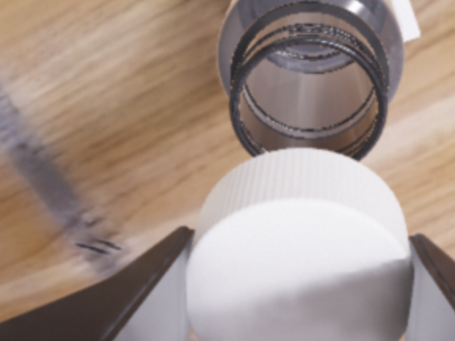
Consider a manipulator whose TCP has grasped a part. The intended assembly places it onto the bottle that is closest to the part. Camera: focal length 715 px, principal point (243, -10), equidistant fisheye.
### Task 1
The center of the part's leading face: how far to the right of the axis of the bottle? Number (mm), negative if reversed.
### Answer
0.0

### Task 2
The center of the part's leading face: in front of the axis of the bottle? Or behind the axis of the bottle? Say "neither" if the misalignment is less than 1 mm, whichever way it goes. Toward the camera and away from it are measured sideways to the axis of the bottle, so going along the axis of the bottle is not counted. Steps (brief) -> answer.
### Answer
Leading end at (301, 241), bottle at (308, 111)
Gap along the axis ≈ 29.4 mm
Pushed straight on, it lands at (305, 160)
Its miss has a component of 48.9 px away from the viewer
Scale that way ≈ 4.19 px/mm
Offset = 48.9 / 4.19 = 11.7 mm
=> behind

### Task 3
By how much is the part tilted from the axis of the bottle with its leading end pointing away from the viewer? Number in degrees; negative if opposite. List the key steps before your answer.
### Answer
Leading end at (301, 241)
10 mm back along its center line: (299, 272)
If it were straight, that would be at (299, 276)
The difference has a component of 3.5 px toward the viewer
At about 4.61 px/mm, that's 3.5 / 4.61 = 0.8 mm
Its back end leans asin(0.8 / 10) = 5° that way, so its leading end points away from the viewer
=> 5
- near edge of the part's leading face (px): (306, 147)
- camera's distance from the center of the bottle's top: 14.9 cm
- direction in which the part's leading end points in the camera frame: [0.10, -0.20, 0.97]
